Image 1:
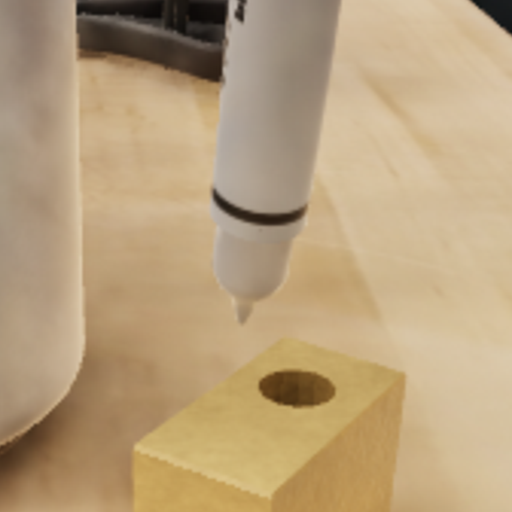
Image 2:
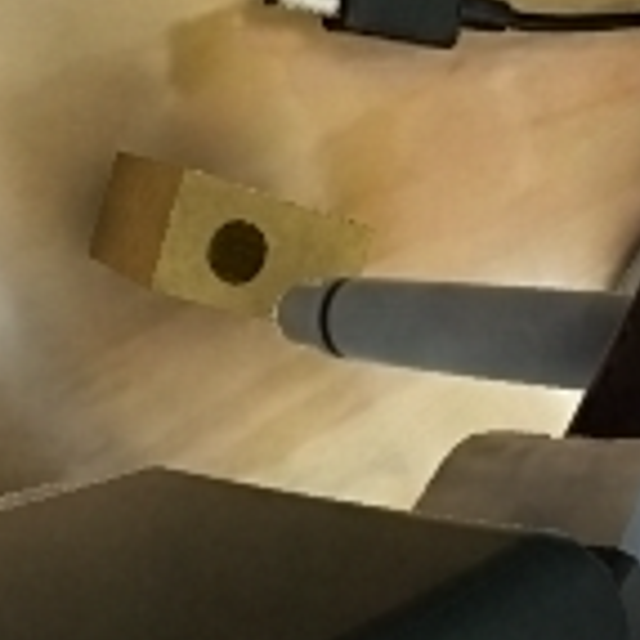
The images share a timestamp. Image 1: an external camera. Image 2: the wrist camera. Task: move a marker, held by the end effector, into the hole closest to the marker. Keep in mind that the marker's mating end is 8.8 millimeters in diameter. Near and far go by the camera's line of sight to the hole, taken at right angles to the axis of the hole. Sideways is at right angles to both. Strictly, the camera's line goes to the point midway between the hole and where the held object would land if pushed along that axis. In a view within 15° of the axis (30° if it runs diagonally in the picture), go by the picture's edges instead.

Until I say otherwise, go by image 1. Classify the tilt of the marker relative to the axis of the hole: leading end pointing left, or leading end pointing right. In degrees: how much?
left, 5°

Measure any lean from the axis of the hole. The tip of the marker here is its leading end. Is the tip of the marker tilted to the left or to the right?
The tip is tilted to the left.

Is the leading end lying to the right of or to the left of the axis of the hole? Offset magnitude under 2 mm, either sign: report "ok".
left

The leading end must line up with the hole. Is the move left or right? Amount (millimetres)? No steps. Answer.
right, 7 mm

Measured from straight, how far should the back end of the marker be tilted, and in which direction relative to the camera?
13°, away from the camera
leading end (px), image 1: [241, 322]
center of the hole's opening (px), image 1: [297, 388]
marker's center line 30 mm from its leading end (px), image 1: [276, 86]
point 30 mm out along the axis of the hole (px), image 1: [314, 141]
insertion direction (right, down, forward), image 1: [-0.07, 0.85, 0.53]
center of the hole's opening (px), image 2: [237, 252]
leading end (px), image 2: [268, 311]
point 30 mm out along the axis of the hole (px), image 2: [346, 292]
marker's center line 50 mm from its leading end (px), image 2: [570, 333]
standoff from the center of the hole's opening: 8 mm
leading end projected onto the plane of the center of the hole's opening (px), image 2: [243, 299]
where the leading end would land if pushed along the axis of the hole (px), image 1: [239, 383]

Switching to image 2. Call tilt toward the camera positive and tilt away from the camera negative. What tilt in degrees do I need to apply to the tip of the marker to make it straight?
-7°
